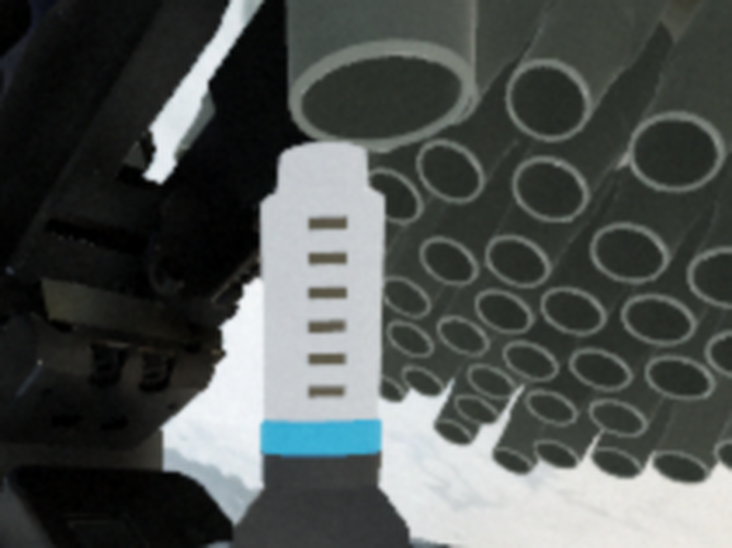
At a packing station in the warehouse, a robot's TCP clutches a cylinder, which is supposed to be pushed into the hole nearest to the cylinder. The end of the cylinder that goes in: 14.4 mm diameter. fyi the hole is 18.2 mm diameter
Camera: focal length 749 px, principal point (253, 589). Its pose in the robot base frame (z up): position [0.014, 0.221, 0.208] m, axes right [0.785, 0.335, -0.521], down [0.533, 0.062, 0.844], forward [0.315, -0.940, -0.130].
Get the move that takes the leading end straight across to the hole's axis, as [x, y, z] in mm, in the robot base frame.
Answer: [4.9, 2.7, -3.4]
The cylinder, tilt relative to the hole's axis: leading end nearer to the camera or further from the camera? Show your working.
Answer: If it were straight, the cylinder would be seen about 64° from end-on
It's seen about 75° from end-on
Its tail end leans 75 - 64 = 11° further from the camera, so its leading end points nearer to the camera
Answer: Nearer
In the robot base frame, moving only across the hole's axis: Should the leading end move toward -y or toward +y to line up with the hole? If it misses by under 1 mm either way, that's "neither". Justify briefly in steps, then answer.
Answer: Move to the right ≈ 6.6 mm, along [0.73, 0.46, -0.50]
Move further from the camera ≈ 0.3 mm, along [0.38, -0.89, -0.26]
y: 6.6 × 0.46 + 0.3 × -0.89 = 2.8 mm
Answer: +y
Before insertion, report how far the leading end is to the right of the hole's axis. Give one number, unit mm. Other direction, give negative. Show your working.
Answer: Leading end at (322, 155), hole at (379, 106)
Gap along the axis ≈ 5.2 mm
Pushed straight in, it lands at (322, 109)
Its miss has a component of 57.3 px to the left
Scale that way ≈ 8.72 px/mm
Offset = 57.3 / 8.72 = 6.6 mm
Answer: -6.6
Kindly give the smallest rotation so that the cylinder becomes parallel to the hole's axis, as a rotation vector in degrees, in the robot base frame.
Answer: [-9, -4, 6]
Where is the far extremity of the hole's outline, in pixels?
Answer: (377, 147)
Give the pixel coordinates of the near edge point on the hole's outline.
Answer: (382, 55)
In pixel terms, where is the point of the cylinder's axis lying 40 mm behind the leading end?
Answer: (320, 496)
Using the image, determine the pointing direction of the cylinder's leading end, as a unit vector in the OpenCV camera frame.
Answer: [-0.02, -0.96, -0.26]
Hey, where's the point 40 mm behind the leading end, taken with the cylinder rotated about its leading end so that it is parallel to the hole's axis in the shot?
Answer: (326, 499)
